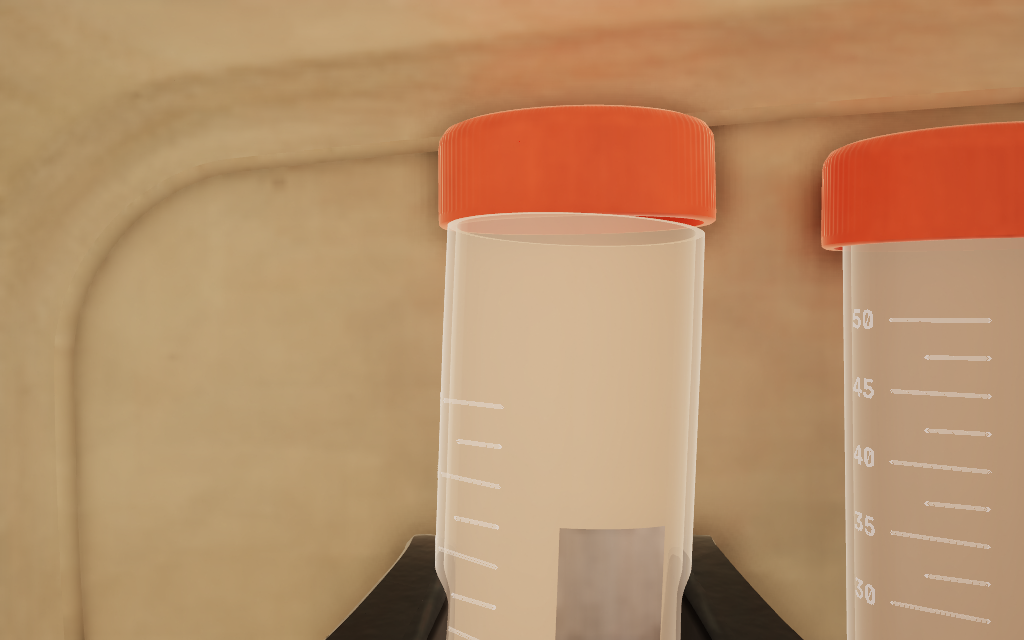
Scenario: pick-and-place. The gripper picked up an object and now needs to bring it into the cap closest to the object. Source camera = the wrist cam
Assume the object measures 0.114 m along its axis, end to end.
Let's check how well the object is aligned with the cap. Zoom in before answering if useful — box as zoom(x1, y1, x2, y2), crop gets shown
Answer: zoom(310, 10, 940, 640)
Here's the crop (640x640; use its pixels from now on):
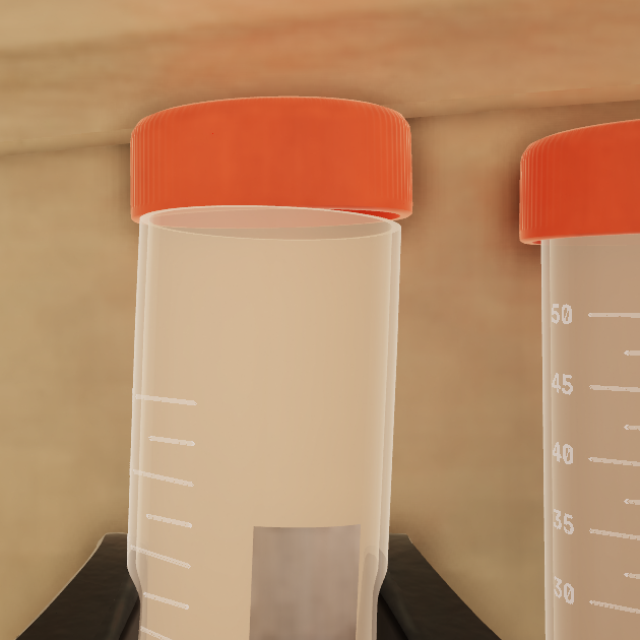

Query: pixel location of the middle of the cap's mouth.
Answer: x=270, y=219

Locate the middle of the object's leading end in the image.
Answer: x=269, y=225

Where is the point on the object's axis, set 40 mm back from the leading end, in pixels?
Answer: x=255, y=574

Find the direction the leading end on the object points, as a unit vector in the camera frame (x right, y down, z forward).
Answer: [0.04, -1.00, 0.03]

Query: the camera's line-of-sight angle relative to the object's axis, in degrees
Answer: 82.7 degrees

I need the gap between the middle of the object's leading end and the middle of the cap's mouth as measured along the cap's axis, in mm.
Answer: 1 mm

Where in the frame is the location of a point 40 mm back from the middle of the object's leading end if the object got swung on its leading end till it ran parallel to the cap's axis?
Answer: x=274, y=569

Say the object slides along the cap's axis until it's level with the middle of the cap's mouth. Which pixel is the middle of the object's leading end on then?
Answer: x=269, y=213

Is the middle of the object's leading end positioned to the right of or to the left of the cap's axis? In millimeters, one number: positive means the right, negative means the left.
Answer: 0

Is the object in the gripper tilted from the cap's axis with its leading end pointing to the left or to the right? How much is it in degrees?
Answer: right, 3.0 degrees

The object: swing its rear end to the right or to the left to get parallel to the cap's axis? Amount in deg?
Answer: right, 3.0 degrees

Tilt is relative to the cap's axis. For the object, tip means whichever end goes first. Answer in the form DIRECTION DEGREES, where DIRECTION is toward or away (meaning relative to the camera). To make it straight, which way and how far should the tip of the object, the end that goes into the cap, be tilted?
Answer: toward 3.6

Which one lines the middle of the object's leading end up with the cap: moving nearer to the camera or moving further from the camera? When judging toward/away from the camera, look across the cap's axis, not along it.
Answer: further
